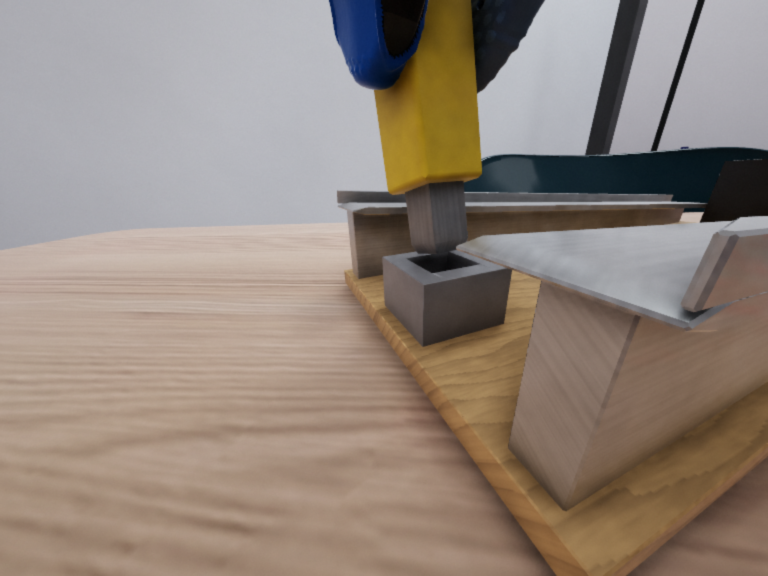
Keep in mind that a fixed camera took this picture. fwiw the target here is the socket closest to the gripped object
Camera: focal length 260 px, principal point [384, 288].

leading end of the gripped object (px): [439, 251]
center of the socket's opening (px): [441, 261]
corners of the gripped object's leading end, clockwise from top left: [414, 254], [442, 248], [466, 248], [436, 254]
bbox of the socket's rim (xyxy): [407, 252, 478, 272]
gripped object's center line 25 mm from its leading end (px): [430, 161]
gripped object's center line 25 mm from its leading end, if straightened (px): [443, 158]
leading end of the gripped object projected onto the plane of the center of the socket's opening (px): [439, 261]
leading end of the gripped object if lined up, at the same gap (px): [441, 251]
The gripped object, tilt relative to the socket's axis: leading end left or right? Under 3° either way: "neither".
right
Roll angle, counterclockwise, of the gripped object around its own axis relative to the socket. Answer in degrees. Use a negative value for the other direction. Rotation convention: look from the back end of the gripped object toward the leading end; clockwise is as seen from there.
7
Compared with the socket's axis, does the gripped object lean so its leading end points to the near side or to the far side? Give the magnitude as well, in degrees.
9° to the near side
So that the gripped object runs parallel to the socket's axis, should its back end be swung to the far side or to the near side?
near side
